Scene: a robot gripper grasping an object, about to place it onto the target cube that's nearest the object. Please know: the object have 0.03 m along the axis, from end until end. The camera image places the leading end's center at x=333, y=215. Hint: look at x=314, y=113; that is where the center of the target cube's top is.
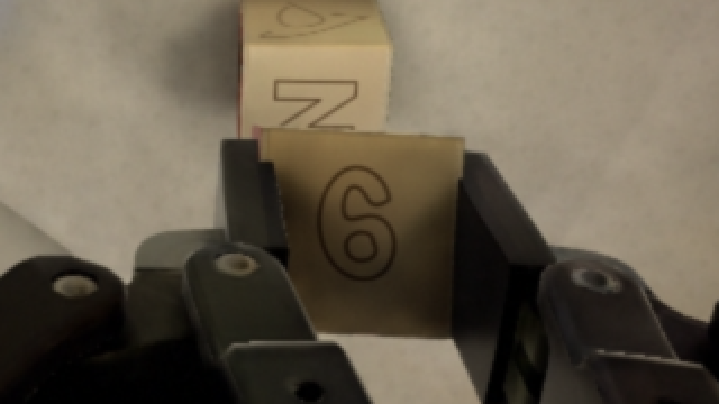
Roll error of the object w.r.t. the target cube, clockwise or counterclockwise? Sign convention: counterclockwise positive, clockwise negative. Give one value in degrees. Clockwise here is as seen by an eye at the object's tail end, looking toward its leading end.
-2

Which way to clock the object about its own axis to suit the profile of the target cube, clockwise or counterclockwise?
counterclockwise

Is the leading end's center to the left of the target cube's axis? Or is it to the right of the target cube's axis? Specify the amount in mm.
0 mm

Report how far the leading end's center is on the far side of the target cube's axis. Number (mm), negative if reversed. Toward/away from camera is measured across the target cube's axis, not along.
2

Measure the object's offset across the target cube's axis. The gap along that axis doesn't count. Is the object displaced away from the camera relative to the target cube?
Yes

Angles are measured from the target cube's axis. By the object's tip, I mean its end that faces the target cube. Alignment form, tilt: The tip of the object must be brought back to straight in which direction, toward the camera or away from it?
The tip must be brought back 25° toward the camera.

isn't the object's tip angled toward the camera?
no

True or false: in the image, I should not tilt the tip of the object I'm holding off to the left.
True

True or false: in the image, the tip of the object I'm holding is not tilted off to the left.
False
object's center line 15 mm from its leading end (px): x=344, y=223
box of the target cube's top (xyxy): [238, 43, 395, 179]
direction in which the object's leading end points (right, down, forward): [-0.01, 0.01, 1.00]
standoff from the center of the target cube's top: 35 mm
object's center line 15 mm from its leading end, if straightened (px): x=341, y=264
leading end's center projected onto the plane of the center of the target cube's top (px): x=317, y=123
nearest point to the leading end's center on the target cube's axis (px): x=329, y=203
